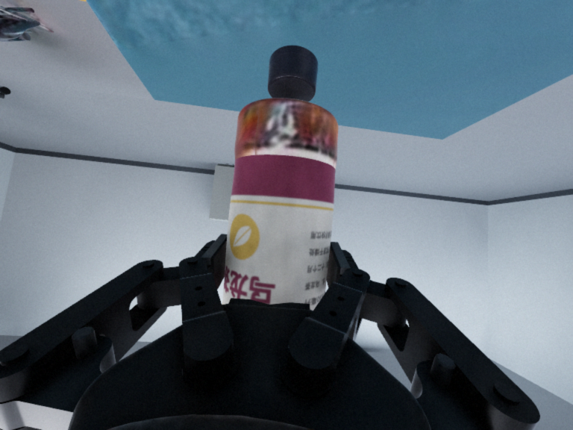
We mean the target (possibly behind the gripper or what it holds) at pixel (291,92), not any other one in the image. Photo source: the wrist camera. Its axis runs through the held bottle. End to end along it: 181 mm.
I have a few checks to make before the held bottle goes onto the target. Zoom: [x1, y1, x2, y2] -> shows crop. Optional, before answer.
[180, 30, 450, 300]
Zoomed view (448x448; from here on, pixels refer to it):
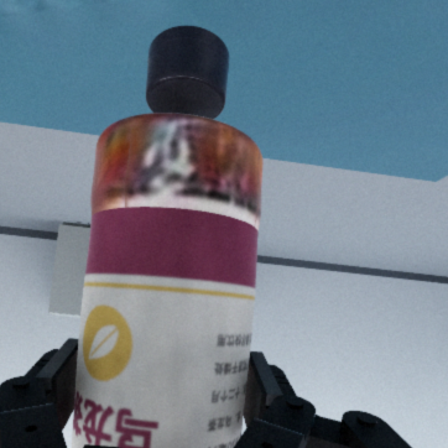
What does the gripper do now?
Tilt the held bottle's rear end 6.1 deg nearer to the camera, pivoting on its leading end. Move the held bottle 4.1 mm nearer to the camera. Then push it straight on.
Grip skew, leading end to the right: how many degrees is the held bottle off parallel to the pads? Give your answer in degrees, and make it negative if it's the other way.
0.7
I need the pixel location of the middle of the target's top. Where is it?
(184, 104)
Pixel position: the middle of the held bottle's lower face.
(180, 148)
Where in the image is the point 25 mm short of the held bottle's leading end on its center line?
(174, 213)
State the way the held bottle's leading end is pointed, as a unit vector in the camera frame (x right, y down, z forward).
[0.08, -1.00, -0.01]
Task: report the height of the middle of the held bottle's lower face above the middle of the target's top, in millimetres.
15.2
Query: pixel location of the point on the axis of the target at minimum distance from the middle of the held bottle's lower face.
(181, 142)
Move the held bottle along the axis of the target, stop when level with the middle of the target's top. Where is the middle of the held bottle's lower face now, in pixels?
(183, 111)
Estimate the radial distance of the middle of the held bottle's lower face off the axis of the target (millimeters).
4.1
